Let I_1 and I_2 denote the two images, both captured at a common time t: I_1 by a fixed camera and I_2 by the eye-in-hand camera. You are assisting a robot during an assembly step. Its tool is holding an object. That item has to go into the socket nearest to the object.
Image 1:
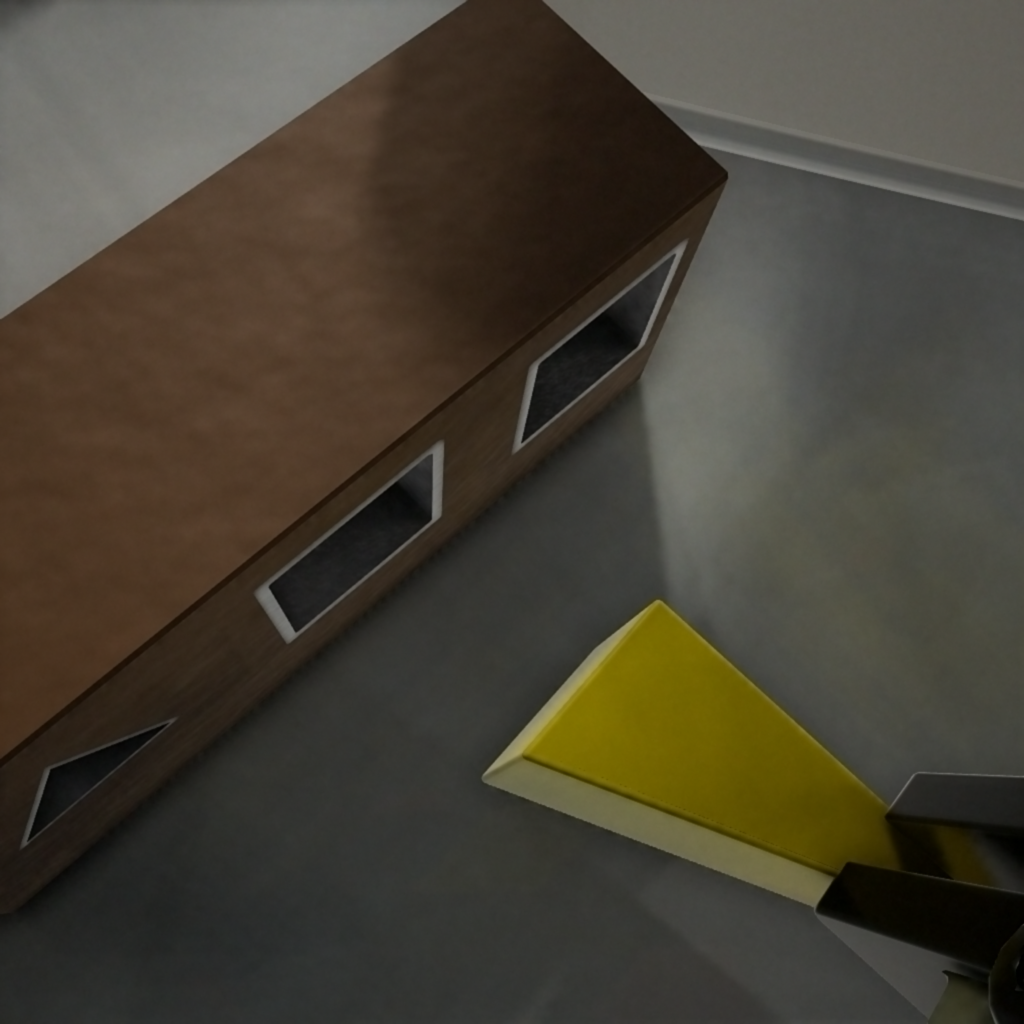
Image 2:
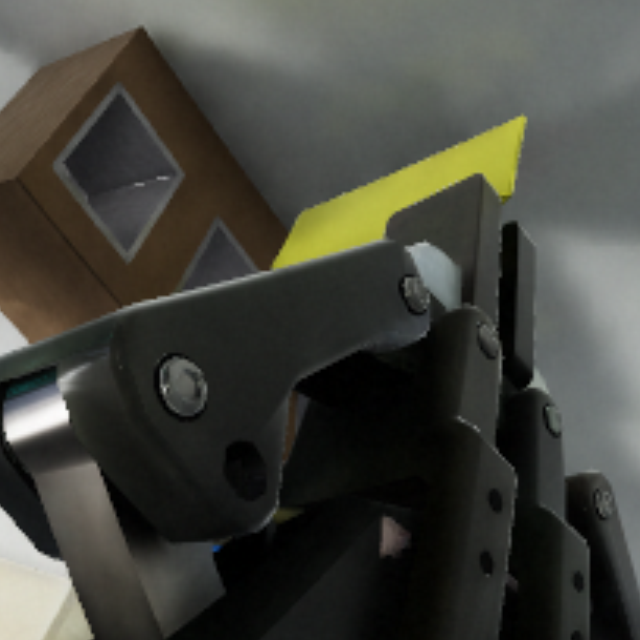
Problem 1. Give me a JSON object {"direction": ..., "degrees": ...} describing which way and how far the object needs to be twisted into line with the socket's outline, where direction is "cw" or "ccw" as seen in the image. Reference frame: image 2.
{"direction": "ccw", "degrees": 6}

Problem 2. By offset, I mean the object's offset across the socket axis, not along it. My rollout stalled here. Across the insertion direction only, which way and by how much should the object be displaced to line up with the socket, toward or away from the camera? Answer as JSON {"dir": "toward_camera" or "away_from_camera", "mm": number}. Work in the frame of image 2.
{"dir": "away_from_camera", "mm": 9.6}

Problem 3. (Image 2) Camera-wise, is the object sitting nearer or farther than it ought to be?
nearer

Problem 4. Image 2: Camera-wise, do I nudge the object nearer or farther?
farther

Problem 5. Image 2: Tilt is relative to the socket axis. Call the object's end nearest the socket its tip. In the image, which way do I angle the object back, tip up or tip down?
Tip up

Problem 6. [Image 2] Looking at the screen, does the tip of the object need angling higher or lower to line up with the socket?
Higher

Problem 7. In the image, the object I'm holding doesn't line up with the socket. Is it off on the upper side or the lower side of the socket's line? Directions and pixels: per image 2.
lower

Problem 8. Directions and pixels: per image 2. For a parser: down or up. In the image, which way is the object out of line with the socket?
down

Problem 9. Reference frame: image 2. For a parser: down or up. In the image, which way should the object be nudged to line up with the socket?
up
